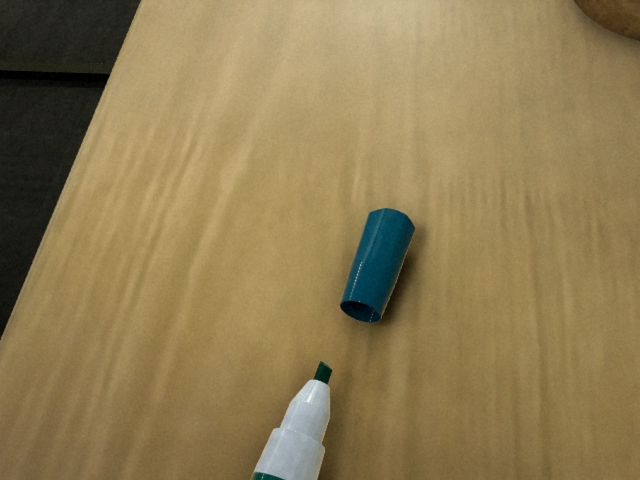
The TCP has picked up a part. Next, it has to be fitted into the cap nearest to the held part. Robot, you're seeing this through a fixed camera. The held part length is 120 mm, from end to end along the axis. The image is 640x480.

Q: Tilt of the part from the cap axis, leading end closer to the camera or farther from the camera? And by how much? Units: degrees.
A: farther, 0.8°
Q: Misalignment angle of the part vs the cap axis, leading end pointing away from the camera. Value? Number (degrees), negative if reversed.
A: 0.8
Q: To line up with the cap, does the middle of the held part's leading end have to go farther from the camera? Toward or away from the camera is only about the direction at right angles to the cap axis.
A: yes
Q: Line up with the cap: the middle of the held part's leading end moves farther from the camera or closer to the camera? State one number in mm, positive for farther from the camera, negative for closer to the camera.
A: 5
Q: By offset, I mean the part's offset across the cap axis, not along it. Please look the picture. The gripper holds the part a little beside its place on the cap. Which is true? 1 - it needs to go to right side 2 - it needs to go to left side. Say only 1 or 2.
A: 1
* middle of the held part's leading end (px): (326, 362)
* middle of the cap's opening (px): (360, 311)
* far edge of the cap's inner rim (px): (357, 319)
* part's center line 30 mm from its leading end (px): (290, 459)
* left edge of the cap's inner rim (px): (340, 304)
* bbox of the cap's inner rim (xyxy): [341, 300, 379, 322]
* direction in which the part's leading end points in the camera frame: [0.33, -0.80, 0.50]
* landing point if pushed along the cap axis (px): (348, 301)
